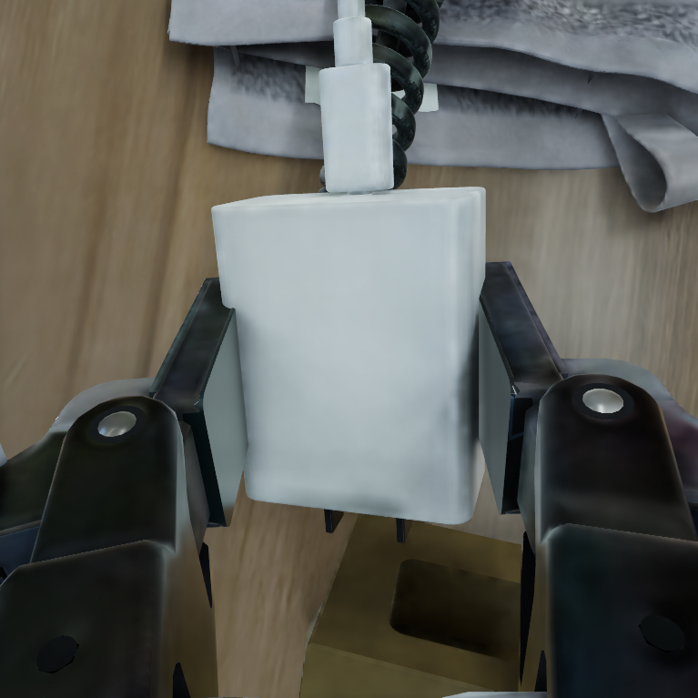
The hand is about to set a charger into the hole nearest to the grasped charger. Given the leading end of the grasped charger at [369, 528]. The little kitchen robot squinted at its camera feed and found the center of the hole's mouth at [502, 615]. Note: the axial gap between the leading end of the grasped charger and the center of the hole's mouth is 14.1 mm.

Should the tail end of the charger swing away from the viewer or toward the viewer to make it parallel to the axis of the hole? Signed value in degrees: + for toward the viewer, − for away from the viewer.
-3

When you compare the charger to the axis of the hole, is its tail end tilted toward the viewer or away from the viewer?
Toward

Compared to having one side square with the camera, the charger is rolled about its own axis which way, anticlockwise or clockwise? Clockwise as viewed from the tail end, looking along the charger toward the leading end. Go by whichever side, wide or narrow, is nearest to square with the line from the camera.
Clockwise

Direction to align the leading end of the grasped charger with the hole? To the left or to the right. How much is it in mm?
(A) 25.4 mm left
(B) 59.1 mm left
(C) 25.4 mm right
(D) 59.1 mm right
C

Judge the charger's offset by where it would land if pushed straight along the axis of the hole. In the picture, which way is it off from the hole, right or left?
left

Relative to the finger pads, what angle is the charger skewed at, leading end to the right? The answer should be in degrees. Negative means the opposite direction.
+1

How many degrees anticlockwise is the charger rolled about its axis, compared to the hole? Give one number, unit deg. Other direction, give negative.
-7

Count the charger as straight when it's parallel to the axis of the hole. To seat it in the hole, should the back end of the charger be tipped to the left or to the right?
right

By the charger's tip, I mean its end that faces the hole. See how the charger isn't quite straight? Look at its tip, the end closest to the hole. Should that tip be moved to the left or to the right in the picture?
Left

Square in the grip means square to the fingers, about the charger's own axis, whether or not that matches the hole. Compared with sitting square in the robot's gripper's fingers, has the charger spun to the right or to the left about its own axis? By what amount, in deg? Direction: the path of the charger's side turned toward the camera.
17 degrees left
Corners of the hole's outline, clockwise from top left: [401, 555], [605, 603], [631, 692], [385, 629]
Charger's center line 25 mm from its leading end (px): [361, 393]
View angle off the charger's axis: 57 degrees
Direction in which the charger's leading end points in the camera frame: [0.06, 0.95, 0.29]
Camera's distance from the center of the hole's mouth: 12.7 cm
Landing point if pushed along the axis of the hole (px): [358, 596]
